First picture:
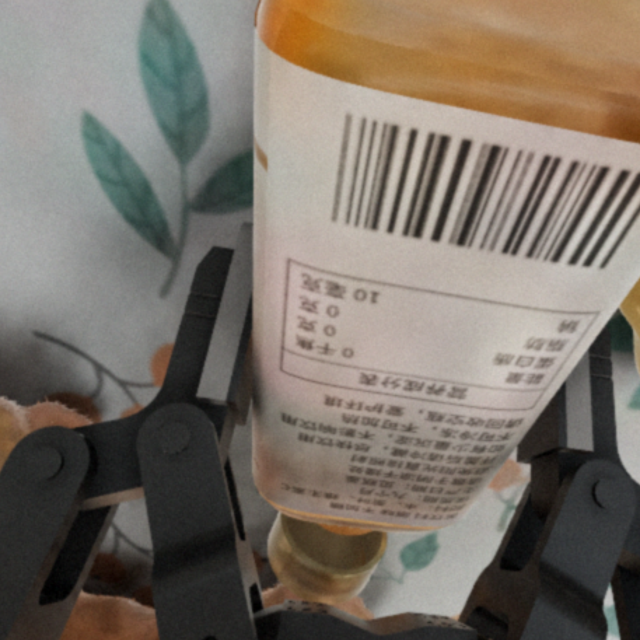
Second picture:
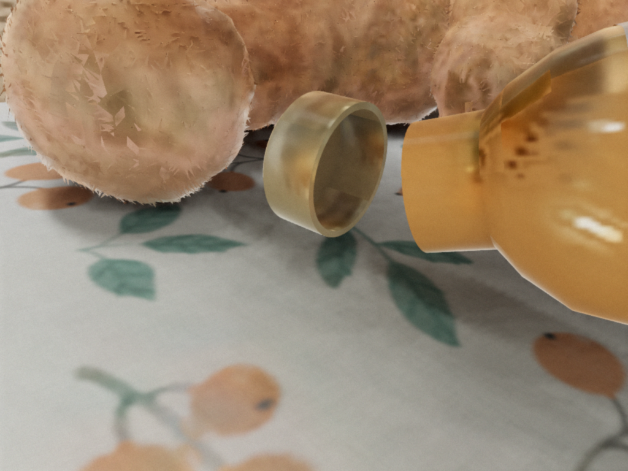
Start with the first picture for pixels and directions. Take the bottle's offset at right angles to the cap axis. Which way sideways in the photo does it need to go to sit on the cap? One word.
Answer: right
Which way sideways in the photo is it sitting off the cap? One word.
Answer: left
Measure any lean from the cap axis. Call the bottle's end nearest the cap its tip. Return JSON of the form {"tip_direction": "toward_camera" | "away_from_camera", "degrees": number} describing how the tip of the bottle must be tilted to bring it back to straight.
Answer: {"tip_direction": "toward_camera", "degrees": 23}
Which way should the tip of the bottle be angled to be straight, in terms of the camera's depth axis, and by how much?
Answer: Toward the camera, 23°
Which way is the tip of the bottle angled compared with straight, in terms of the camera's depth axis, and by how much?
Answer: Away from the camera, 23°
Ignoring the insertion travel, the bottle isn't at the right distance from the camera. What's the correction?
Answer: Move it farther from the camera.
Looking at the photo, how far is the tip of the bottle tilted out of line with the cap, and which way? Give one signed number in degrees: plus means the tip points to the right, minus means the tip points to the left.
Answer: 4°
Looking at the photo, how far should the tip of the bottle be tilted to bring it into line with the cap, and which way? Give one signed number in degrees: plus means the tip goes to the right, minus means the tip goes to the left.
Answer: -4°
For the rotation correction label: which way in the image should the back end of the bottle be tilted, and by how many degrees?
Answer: Right, 4°
